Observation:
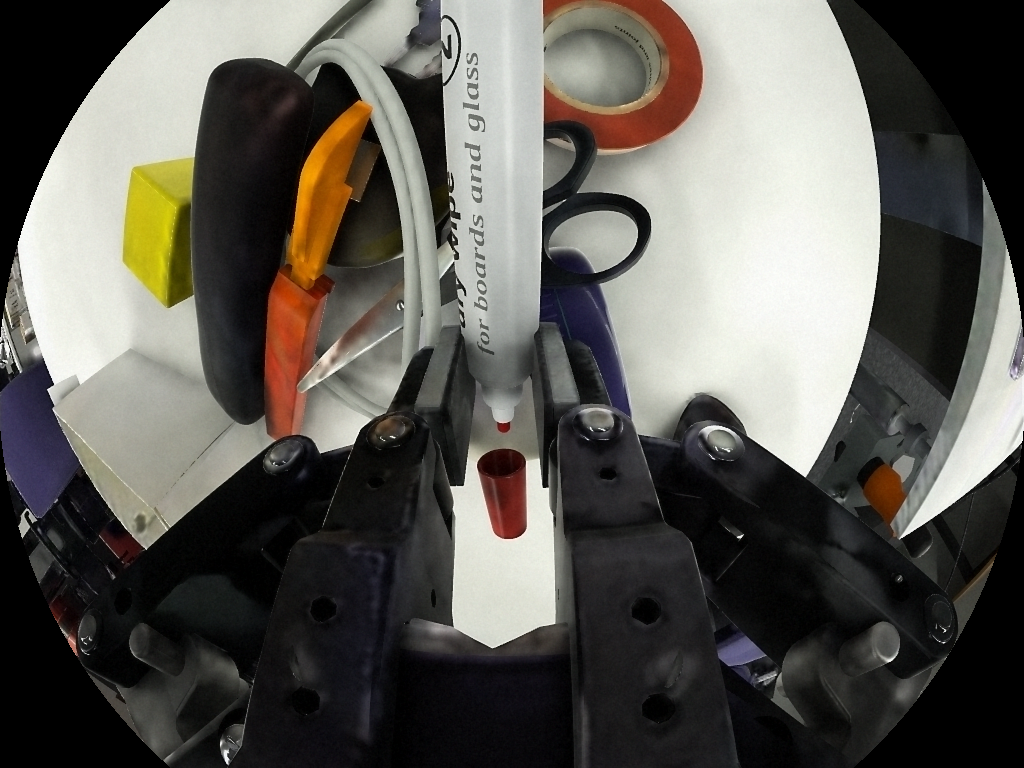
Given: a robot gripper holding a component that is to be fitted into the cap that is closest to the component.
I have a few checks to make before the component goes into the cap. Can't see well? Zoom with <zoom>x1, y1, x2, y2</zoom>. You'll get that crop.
<zoom>430, 300, 630, 500</zoom>
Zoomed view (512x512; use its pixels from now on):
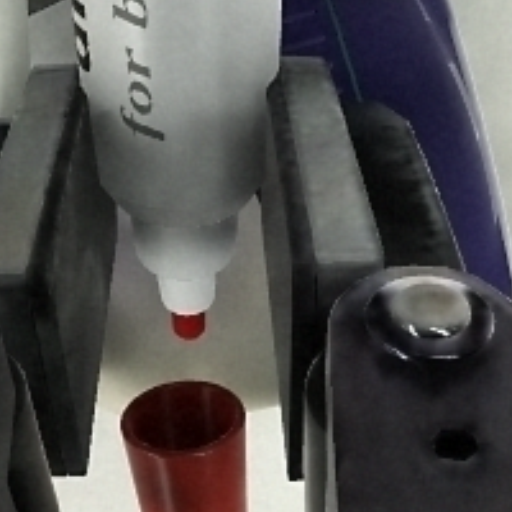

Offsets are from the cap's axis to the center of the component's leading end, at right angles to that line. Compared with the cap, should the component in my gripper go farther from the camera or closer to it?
It should go closer to the camera.

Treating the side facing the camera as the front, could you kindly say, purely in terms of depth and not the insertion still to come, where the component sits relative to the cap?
Behind it

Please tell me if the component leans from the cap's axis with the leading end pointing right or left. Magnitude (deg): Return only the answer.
Left, 3°

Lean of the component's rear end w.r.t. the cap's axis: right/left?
Right

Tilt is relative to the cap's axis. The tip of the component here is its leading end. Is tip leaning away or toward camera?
away

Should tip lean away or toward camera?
toward

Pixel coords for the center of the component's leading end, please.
(189, 333)

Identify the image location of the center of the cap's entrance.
(182, 415)

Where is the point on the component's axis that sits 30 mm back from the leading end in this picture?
(181, 126)

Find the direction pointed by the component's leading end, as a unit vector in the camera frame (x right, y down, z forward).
[0.01, 0.77, 0.64]

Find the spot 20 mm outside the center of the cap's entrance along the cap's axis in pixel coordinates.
(163, 265)

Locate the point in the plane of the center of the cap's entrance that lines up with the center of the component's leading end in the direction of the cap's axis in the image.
(194, 378)
